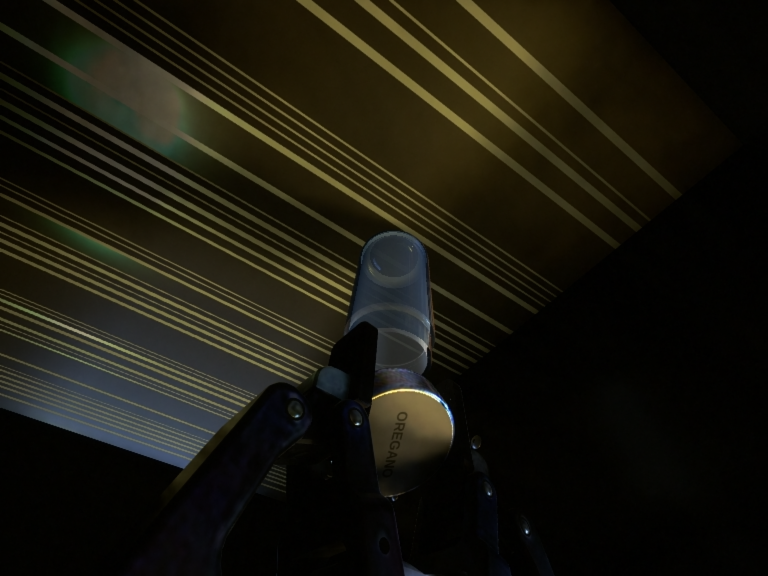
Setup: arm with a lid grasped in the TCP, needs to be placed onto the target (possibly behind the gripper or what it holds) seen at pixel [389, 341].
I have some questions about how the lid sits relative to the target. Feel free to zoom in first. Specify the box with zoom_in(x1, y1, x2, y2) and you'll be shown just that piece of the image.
zoom_in(260, 210, 530, 480)
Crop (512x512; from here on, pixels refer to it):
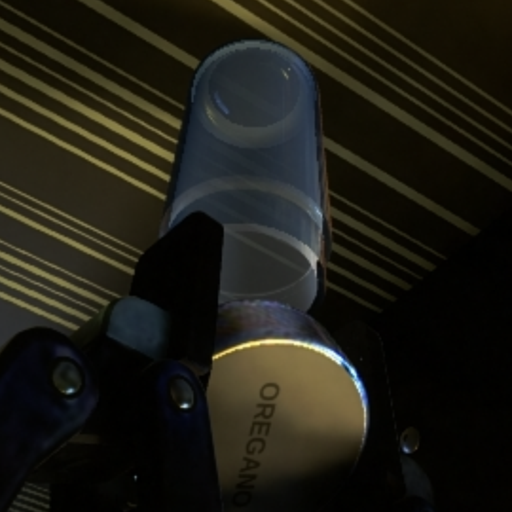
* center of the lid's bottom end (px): (238, 400)
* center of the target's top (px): (244, 249)
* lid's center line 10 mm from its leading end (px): (252, 432)
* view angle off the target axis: 44.2 deg
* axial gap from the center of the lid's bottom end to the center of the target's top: 42.2 mm
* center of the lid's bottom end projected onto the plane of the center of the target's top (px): (246, 249)
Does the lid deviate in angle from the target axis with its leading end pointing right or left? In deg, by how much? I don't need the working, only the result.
left, 17.1 deg
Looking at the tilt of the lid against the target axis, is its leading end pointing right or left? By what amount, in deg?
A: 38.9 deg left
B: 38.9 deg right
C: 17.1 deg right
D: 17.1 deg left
D
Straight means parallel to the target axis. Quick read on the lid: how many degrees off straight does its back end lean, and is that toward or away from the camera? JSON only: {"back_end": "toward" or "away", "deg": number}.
{"back_end": "toward", "deg": 20.8}
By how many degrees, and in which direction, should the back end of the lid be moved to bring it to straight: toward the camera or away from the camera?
20.8°, away from the camera
